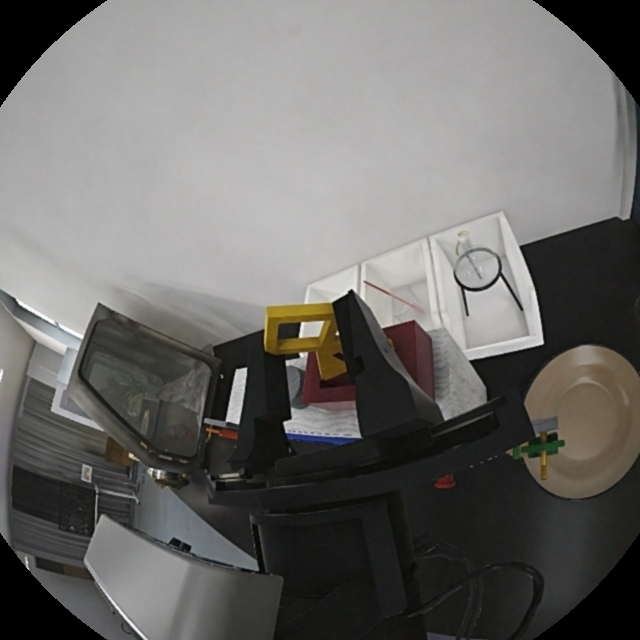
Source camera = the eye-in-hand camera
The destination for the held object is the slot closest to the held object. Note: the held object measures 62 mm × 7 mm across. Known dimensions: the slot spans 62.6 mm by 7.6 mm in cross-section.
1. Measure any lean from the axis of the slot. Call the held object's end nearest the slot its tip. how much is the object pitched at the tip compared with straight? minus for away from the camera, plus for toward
-9°
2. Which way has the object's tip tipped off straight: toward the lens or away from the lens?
Away from the lens, by 9°.
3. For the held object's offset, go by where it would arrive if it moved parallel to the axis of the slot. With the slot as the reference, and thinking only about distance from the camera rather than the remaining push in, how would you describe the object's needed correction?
Further from the camera
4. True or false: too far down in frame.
False
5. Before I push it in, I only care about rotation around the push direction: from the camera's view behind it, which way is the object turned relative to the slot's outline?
Counterclockwise
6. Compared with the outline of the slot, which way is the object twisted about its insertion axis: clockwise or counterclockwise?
It's twisted counterclockwise.
